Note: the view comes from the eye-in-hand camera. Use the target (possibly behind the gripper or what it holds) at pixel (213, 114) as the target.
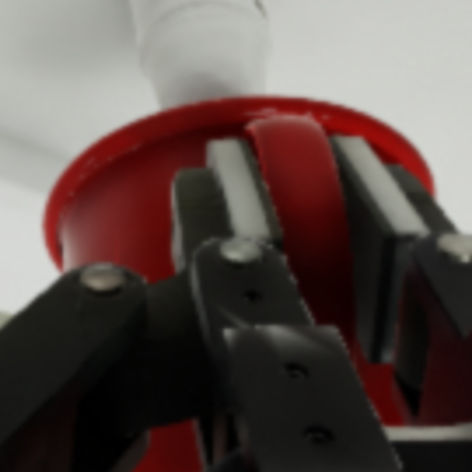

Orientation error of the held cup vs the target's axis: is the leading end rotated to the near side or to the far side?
near side
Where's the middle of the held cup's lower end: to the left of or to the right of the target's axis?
right
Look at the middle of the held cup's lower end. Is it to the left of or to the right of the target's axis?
right
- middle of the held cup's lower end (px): [233, 216]
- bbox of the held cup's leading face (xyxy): [44, 90, 429, 310]
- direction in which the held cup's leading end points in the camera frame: [0.00, -0.76, 0.65]
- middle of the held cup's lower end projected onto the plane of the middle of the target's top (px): [219, 113]
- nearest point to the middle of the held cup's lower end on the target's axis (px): [226, 217]
